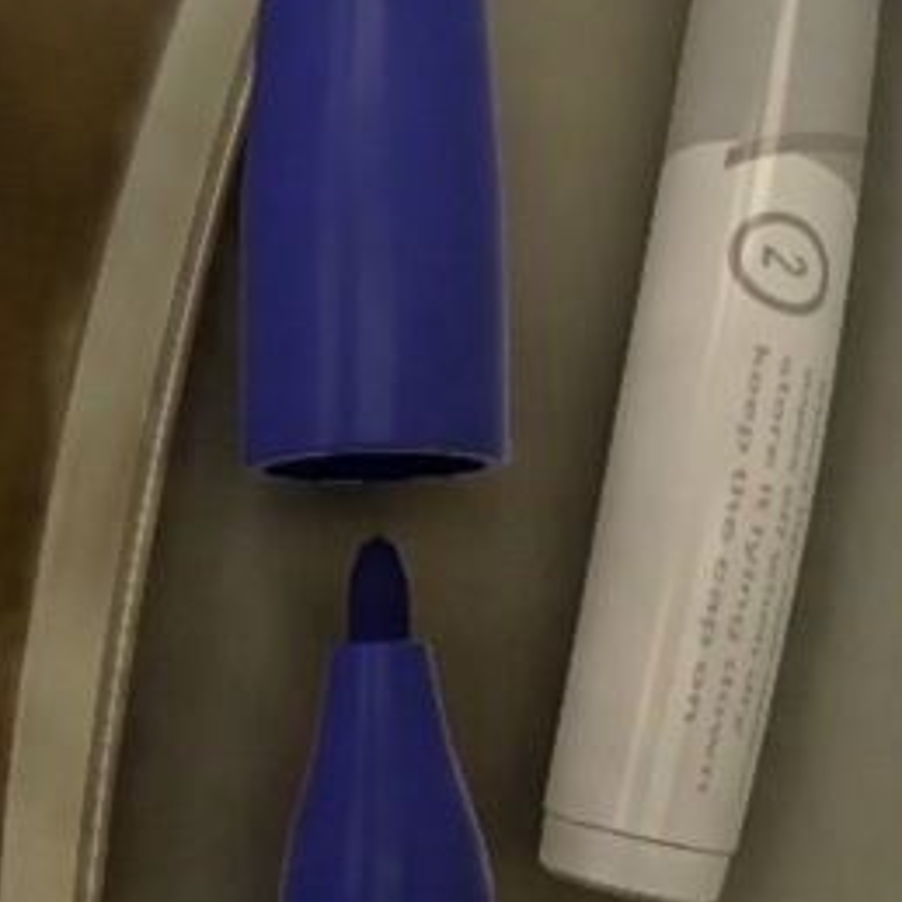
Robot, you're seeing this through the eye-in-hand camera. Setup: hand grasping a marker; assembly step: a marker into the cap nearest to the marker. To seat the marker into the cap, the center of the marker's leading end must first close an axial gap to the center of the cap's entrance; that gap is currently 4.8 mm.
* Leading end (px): (377, 533)
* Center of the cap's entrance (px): (374, 466)
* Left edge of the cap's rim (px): (261, 471)
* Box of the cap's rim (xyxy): [261, 451, 487, 479]
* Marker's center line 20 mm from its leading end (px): (384, 825)
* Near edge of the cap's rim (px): (374, 451)
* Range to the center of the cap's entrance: 7.5 cm
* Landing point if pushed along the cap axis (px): (376, 463)
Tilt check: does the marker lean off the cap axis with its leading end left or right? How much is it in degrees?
0°
